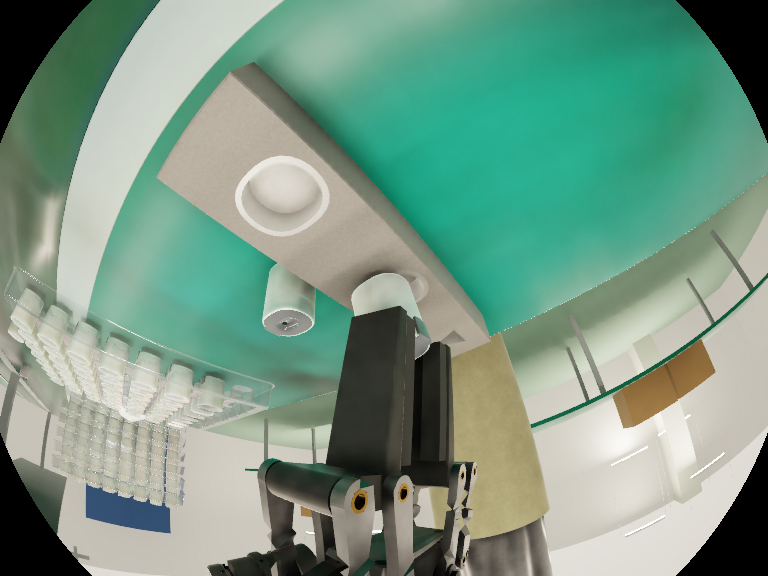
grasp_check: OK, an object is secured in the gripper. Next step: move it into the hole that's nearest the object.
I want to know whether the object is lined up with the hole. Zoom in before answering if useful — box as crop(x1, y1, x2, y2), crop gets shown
crop(280, 190, 440, 350)
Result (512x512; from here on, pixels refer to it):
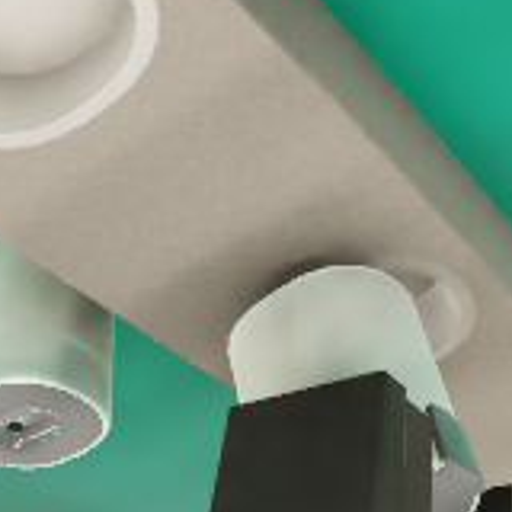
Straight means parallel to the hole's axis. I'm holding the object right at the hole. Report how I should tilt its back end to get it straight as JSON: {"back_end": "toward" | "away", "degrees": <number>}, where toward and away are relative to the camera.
{"back_end": "away", "degrees": 3}
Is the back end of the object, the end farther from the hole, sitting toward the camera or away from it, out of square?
Toward the camera
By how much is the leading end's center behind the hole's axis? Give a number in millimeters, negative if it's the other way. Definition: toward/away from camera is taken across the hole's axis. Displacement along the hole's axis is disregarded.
-7
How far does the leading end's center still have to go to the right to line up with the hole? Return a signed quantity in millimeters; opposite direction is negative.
7
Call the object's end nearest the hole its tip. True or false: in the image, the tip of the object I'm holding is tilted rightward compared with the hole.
False
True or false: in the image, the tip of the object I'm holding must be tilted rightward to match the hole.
True
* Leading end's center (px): (323, 333)
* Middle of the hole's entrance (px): (367, 329)
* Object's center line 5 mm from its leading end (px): (330, 357)
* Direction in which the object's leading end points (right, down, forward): [-0.22, -0.72, 0.66]
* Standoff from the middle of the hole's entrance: 4 mm
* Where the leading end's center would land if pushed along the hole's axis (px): (320, 311)
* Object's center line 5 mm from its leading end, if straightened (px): (326, 359)
